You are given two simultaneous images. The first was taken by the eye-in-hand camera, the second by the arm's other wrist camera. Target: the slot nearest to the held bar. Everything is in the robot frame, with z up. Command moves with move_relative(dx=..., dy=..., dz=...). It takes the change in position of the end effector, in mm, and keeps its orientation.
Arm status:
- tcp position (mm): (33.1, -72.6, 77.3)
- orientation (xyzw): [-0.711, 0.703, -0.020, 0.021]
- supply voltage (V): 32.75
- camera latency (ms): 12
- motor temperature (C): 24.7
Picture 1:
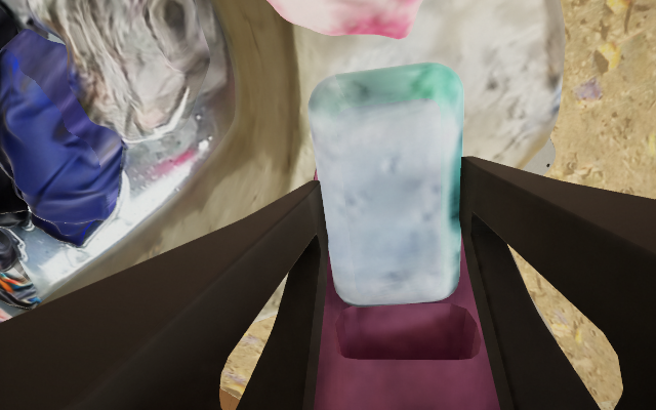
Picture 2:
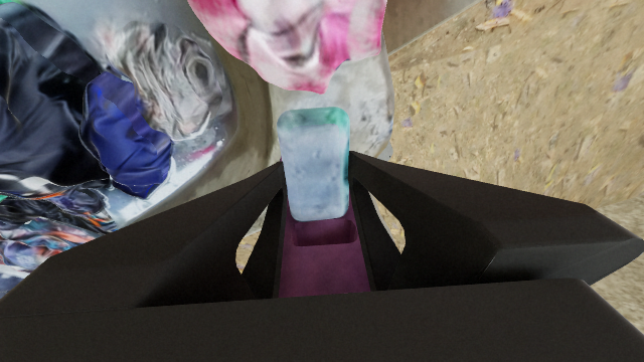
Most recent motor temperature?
24.7 C
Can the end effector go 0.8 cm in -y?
move_relative(dx=0.0, dy=-8.0, dz=0.0)
